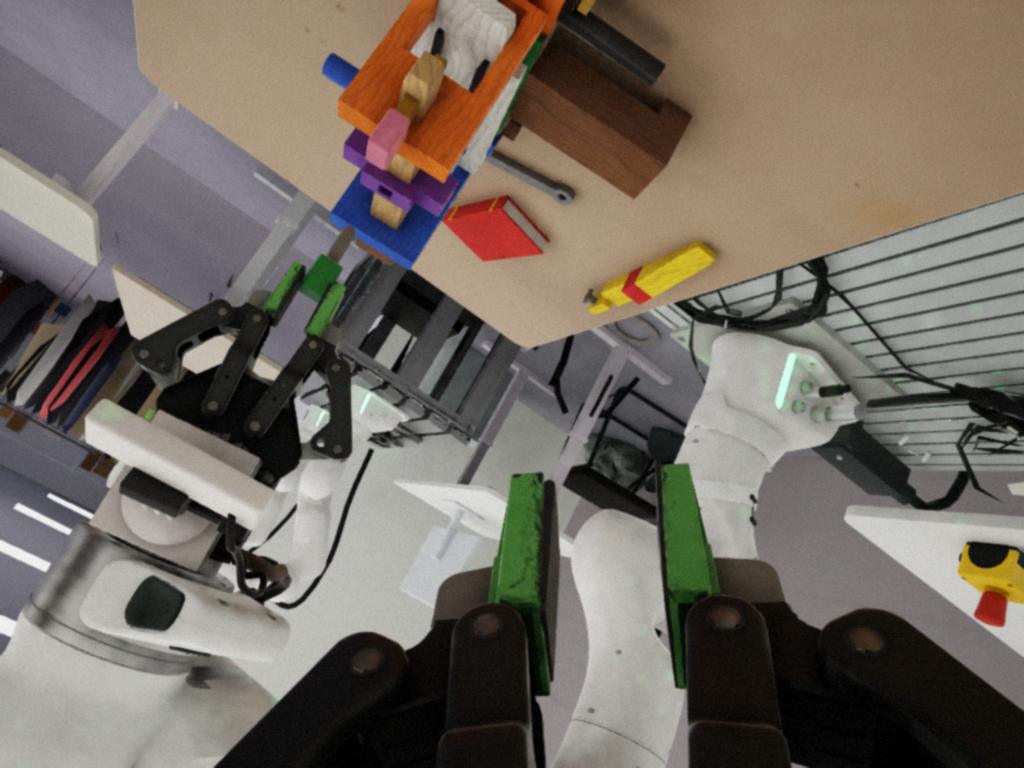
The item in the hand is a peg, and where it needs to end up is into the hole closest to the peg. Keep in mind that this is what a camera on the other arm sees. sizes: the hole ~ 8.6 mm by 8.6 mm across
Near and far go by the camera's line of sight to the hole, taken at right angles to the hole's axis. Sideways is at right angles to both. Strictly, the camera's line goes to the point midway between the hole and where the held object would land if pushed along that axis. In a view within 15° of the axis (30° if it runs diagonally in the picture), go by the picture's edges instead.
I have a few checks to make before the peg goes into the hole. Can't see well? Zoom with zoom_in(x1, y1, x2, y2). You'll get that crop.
zoom_in(310, 170, 430, 290)
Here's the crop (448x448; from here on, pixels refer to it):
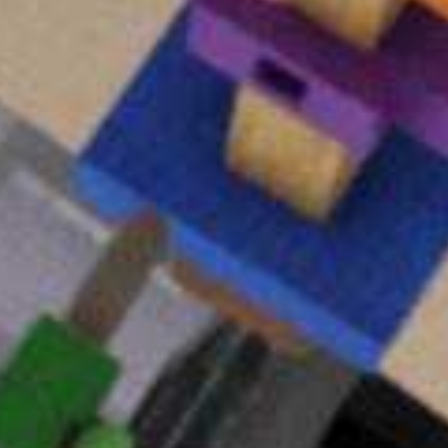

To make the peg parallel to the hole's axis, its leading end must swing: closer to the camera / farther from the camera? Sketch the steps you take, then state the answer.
Leading end at [153, 217]
30 mm back along its center line: [68, 357]
If it were straight, that would be at [58, 356]
The difference has a component of 3.7 px closer to the camera
At about 1.89 px/mm, that's 3.7 / 1.89 = 2.0 mm
Its tail end leans asin(2.0 / 30) = 4° that way, so its leading end points farther from the camera
Answer: closer

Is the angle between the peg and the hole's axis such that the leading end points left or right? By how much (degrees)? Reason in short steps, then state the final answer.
Leading end at [153, 217]
30 mm back along its center line: [68, 357]
If it were straight, that would be at [58, 356]
The difference has a component of 8.3 px right
At about 6.32 px/mm, that's 8.3 / 6.32 = 1.3 mm
Its tail end leans asin(1.3 / 30) = 2° that way, so its leading end points left
Answer: left, 2 degrees
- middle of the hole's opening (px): [280, 82]
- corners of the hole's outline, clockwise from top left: [259, 54], [307, 84], [301, 108], [254, 79]
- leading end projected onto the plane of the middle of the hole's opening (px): [251, 72]
